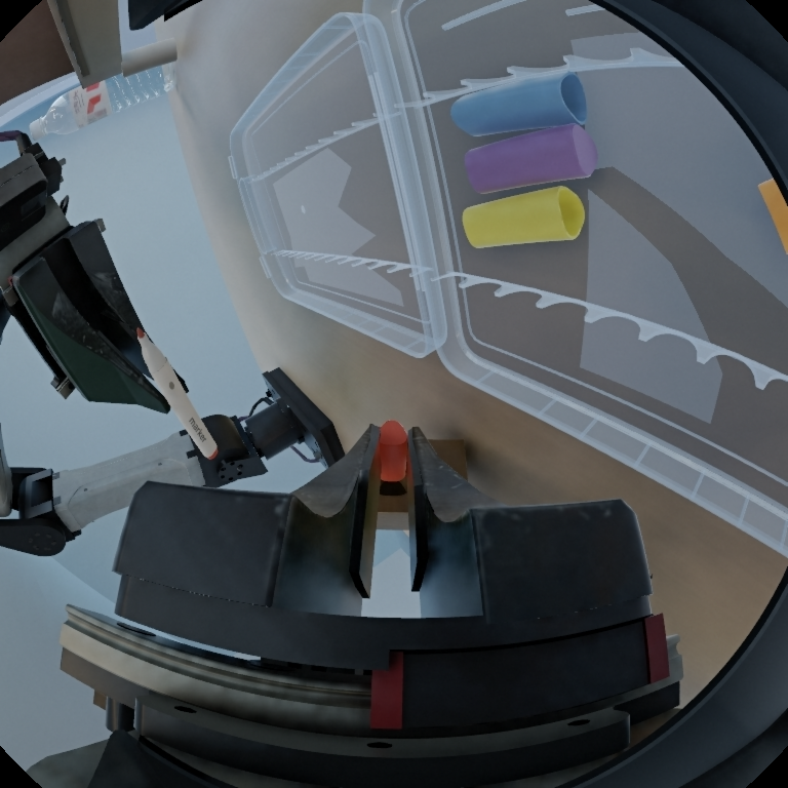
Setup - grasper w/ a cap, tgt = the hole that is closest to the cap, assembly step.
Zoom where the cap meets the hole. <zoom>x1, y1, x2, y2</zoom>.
<zoom>330, 420, 440, 530</zoom>
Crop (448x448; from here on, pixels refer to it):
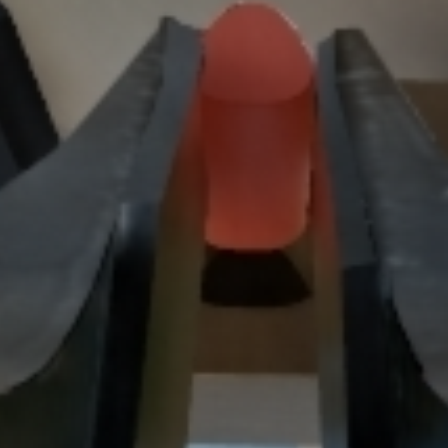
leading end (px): [249, 205]
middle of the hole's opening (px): [250, 244]
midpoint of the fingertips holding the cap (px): [256, 17]
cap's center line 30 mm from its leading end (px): [251, 68]
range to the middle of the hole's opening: 17.2 cm
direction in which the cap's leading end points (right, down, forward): [-0.01, 0.62, 0.79]
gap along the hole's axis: 6 mm
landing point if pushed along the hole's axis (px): [249, 228]
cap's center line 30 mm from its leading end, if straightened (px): [248, 66]
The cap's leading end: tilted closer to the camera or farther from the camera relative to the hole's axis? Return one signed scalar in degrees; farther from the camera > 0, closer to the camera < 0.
0.4
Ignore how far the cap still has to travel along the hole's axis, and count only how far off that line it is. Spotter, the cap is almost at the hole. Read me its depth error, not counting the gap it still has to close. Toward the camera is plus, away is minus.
-2 mm
